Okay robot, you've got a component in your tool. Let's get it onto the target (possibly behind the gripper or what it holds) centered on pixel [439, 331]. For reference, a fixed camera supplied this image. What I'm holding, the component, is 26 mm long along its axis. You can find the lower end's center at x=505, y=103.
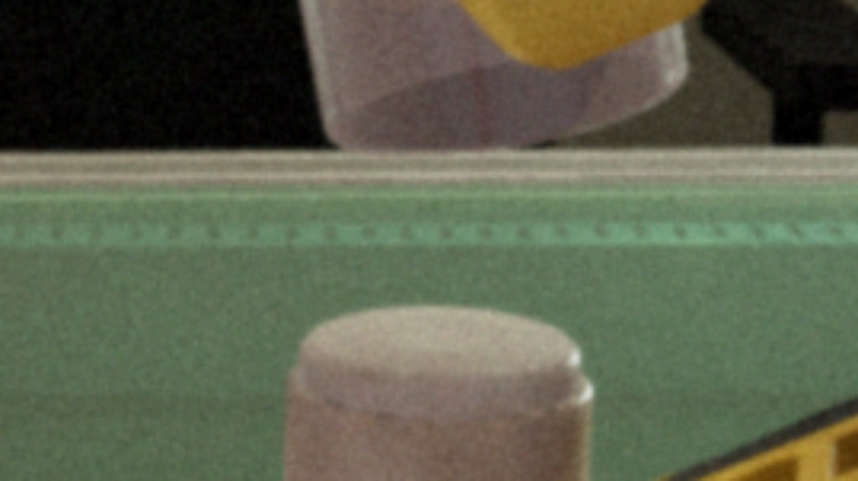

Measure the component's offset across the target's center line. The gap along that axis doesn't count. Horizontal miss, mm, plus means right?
4.3 mm
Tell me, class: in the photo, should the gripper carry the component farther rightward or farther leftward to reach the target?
It should carry it farther leftward.
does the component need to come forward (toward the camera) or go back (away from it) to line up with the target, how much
back, 8.3 mm
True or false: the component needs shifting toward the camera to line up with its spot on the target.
False
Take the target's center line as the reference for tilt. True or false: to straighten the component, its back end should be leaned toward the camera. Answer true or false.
false
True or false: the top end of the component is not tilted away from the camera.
True
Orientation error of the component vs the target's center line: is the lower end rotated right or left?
right
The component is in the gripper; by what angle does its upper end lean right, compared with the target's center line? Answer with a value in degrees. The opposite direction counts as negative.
-11
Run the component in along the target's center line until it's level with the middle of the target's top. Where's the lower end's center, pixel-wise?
x=498, y=361
